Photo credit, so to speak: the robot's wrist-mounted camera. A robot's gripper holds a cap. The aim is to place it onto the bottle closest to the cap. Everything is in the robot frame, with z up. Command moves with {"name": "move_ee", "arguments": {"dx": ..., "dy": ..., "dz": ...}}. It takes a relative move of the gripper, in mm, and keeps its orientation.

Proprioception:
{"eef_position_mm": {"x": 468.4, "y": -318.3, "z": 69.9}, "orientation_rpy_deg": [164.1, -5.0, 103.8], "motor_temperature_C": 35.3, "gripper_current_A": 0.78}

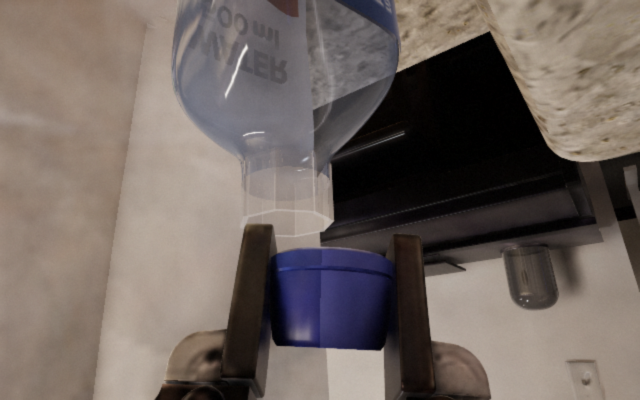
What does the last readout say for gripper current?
0.78 A
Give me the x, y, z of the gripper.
{"x": 468.4, "y": -318.3, "z": 69.9}
